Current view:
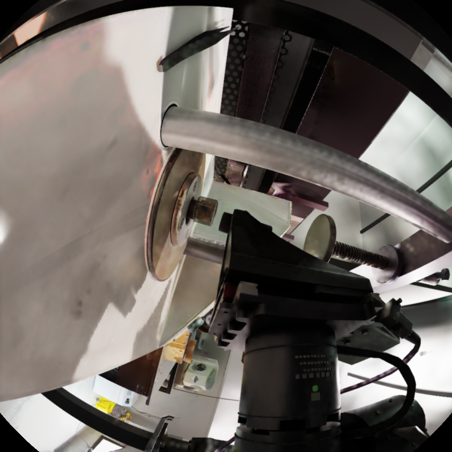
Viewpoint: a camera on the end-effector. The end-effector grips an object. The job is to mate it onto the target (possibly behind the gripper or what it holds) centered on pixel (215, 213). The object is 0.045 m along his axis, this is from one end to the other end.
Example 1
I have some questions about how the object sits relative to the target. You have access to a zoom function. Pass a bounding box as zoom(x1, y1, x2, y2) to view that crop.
zoom(170, 160, 270, 260)
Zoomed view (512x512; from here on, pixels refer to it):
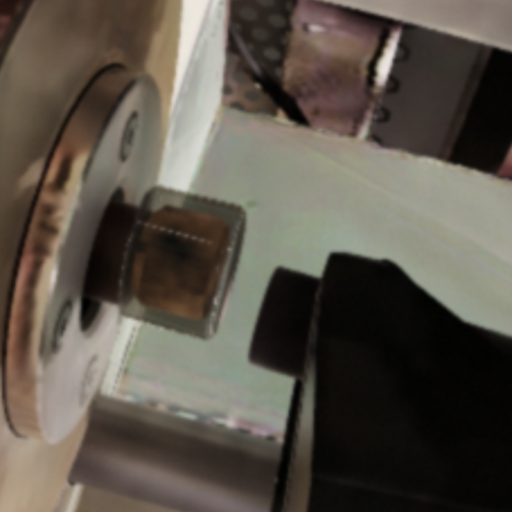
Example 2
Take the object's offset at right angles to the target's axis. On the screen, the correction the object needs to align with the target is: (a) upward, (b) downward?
(a) upward
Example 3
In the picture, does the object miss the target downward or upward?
It misses downward in the picture.
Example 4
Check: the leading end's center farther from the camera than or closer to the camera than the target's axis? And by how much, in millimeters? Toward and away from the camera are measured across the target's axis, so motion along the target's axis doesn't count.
Hard to tell from this view: probably between 12 mm closer and 8 mm farther. A closer look or another angle would help.
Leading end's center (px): (261, 314)
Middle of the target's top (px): (230, 274)
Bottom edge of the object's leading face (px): (246, 364)
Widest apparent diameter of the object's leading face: 102 px
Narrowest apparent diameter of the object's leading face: 7 px
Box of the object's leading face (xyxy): [246, 265, 276, 363]
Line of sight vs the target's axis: 85.3°
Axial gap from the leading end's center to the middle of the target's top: 7 mm
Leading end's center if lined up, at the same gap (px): (270, 285)
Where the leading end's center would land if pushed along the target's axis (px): (221, 303)
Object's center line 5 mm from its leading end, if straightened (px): (289, 321)
